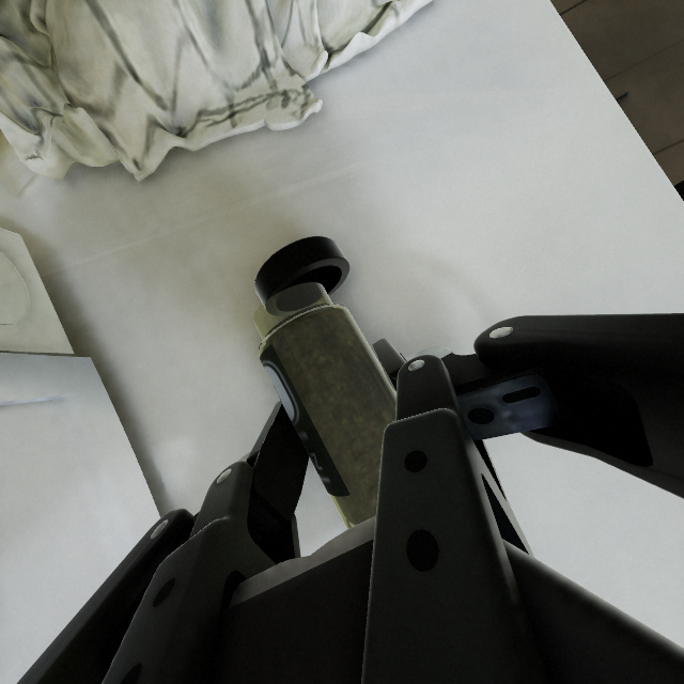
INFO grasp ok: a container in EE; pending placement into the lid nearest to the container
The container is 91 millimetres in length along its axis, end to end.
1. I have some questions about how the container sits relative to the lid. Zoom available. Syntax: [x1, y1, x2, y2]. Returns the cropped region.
[150, 210, 420, 480]
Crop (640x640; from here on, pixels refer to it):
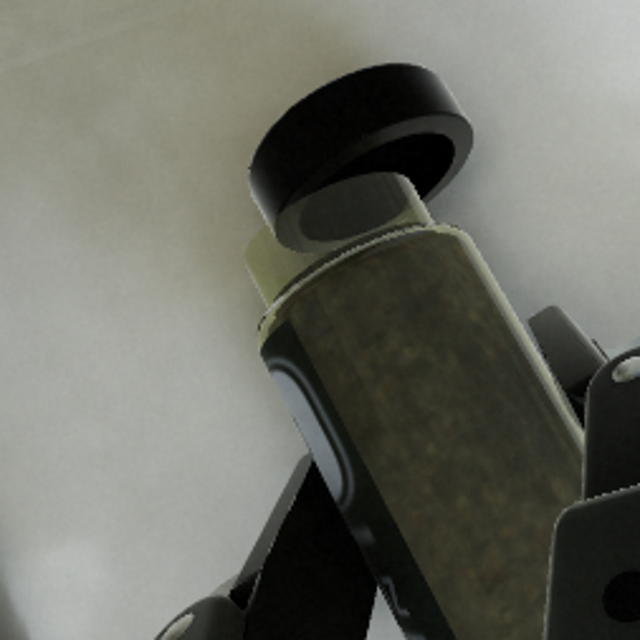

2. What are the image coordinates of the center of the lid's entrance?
(380, 192)

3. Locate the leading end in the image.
(332, 228)

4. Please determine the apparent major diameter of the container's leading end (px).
184 px

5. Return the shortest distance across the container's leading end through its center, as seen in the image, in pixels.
69 px

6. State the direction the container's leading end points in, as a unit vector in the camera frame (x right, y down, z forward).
[-0.49, -0.86, 0.12]

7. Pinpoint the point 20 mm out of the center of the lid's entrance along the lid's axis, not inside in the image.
(430, 275)

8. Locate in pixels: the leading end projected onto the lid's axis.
(388, 205)

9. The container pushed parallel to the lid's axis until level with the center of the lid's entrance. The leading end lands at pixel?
(324, 213)

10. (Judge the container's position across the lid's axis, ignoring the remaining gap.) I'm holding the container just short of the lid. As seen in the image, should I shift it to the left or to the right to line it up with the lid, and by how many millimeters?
To the right, 11.5 mm

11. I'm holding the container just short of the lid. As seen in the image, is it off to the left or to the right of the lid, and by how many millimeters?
To the left, 11.5 mm

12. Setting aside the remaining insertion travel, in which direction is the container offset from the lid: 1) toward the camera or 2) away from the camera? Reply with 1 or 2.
1

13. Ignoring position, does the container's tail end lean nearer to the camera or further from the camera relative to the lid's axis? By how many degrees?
Further, 1 deg
